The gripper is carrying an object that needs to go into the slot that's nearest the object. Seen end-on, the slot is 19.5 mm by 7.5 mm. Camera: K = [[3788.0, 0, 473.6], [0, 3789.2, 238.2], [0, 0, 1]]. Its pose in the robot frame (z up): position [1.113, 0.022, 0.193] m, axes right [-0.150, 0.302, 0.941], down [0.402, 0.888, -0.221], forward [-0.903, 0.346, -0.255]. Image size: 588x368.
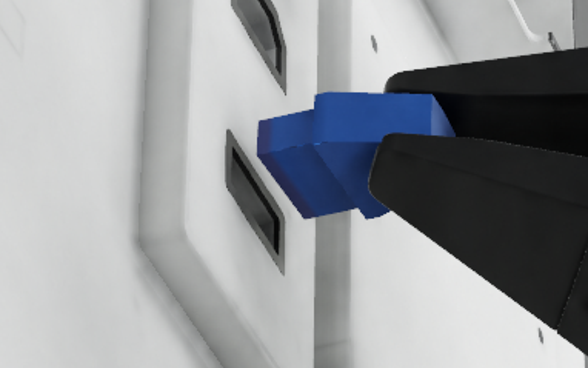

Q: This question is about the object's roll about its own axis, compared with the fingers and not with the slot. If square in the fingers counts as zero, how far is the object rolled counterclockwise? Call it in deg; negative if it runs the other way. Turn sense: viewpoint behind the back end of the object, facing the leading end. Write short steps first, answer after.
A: Across its leading end, its midline runs from (280, 188) to (282, 153)
Square in the fingers, that would run from (279, 186) to (283, 155)
So it's rolled about 9° counterclockwise
Answer: 9
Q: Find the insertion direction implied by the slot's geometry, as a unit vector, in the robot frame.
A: [0.00, 0.00, -1.00]
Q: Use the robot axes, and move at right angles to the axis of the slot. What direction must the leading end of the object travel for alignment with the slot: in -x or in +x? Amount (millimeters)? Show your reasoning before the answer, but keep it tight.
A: Move down in the image ≈ 3.6 mm, along [0.33, 0.94, 0.00]
Move away from the camera ≈ -0.7 mm, along [-0.94, 0.33, 0.00]
x: 3.6 × 0.33 + -0.7 × -0.94 = 1.8 mm
Answer: +x, 1.8 mm
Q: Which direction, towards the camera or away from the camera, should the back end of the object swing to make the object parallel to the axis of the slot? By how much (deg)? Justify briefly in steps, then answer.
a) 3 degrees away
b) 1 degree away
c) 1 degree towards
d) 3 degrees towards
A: If it were straight, the object would be seen about 73° from end-on
It's seen about 70° from end-on
Its back end leans 73 - 70 = 3° towards the camera, so its leading end points away from the camera
Answer: a
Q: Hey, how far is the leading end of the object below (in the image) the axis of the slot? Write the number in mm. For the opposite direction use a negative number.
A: -3.6
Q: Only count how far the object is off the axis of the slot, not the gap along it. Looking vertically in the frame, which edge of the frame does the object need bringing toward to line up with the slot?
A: The bottom edge
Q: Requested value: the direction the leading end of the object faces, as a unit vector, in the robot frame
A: [-0.06, -0.01, -1.00]
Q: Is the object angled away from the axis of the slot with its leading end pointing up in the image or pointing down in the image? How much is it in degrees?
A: up, 1 degree
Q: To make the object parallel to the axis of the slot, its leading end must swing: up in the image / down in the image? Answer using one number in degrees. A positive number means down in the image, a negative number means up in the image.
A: 1
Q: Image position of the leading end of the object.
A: (281, 170)
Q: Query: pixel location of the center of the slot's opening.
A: (255, 201)
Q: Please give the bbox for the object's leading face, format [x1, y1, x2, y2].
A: [256, 120, 306, 220]
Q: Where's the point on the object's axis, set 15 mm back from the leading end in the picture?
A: (372, 151)
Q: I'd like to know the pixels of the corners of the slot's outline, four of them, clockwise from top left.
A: (231, 144), (279, 219), (279, 257), (230, 182)
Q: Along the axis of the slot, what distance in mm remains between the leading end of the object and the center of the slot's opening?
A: 5.0 mm
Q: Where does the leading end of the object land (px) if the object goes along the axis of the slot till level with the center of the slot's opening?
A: (251, 178)
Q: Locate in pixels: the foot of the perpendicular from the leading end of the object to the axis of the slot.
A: (285, 194)
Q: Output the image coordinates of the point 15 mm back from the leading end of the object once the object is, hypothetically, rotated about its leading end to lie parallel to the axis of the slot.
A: (373, 148)
